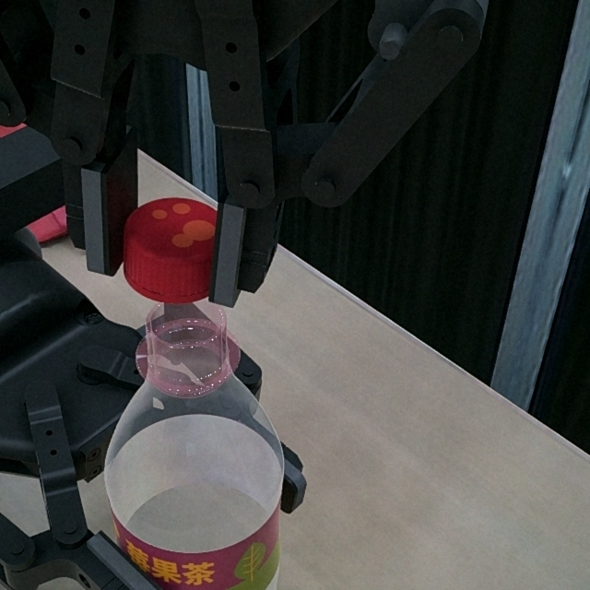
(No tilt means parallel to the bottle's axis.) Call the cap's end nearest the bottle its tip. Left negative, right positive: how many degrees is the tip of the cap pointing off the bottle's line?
-6°
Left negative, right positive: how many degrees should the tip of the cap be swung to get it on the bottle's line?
6°
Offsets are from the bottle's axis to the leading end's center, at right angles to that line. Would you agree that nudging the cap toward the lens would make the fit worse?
Yes
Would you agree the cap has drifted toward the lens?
Yes
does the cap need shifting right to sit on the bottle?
yes
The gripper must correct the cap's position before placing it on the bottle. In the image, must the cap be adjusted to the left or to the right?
To the right
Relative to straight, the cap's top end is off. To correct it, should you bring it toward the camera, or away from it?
away
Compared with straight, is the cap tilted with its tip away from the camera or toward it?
It's tilted with its tip away from the camera.
